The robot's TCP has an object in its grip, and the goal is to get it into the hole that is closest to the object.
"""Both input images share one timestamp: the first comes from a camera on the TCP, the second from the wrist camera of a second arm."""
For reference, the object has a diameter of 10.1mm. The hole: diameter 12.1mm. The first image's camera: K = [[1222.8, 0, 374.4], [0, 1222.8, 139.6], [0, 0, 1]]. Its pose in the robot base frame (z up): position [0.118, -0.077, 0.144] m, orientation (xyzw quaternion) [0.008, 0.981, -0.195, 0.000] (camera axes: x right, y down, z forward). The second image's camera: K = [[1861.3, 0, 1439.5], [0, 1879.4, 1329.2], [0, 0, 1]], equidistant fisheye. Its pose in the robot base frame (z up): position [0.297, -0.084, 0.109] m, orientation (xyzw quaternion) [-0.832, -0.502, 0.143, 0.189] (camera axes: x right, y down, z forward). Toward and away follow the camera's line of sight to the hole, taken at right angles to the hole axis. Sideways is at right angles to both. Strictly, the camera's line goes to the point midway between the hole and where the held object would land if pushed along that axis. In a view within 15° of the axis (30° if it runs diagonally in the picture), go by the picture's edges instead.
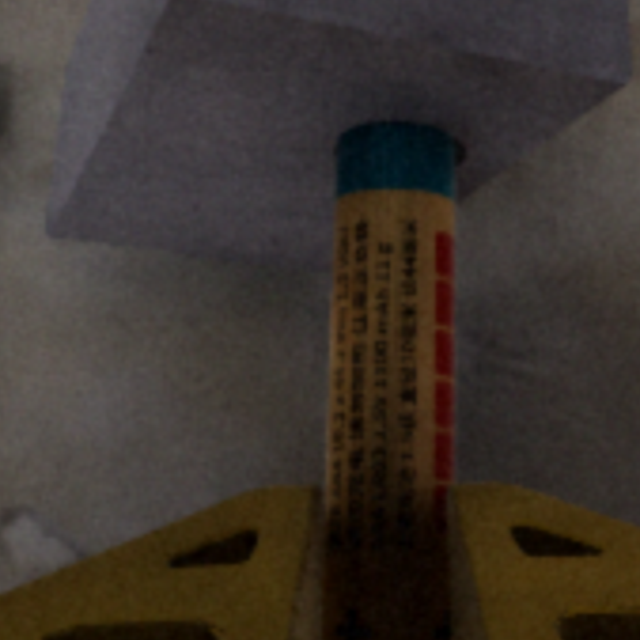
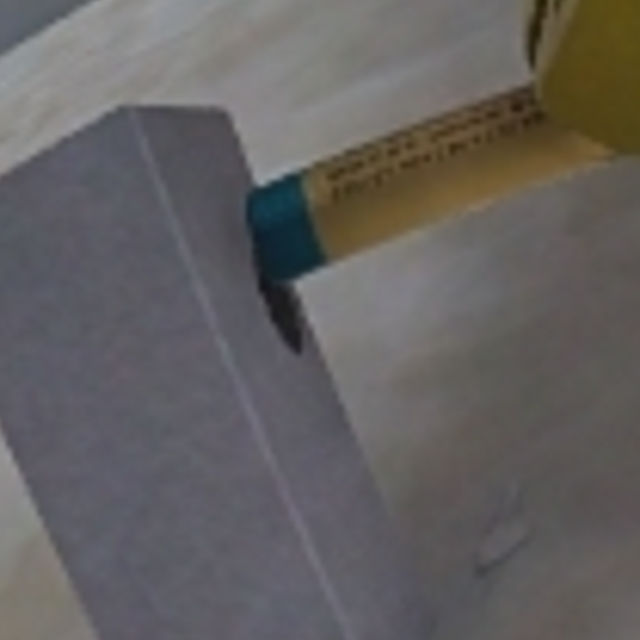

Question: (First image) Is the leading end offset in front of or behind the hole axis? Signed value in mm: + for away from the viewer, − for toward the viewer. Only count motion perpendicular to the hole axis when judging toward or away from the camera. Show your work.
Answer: The first image: leading end at (396, 133), hole at (399, 153)
The second image: leading end at (257, 241), hole at (277, 299)
Let g be the gap along the axis, d the offset away from the first image's camera, and s the offset to the right in the first image
s ≈ -0.4 mm
In the first image it looks -1.7 mm out along the axis: 0.93 g + 0.37 d = -1.7
In the second image it looks -6.2 mm across the axis (down is positive): 0.93 d - 0.36 s = -6.2
Solving: g = 0.9 mm, d = -6.8 mm
Final answer: -6.8

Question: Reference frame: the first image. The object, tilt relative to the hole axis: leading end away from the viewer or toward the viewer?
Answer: Toward
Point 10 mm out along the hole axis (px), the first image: (398, 260)
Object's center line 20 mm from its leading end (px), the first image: (392, 370)
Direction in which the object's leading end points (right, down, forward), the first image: [0.02, -0.95, 0.30]
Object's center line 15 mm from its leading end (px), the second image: (404, 181)
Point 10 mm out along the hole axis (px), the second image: (370, 253)
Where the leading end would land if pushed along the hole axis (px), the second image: (249, 245)
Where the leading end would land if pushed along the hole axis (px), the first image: (396, 124)

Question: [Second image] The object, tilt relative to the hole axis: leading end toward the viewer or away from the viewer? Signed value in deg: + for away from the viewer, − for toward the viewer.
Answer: -2
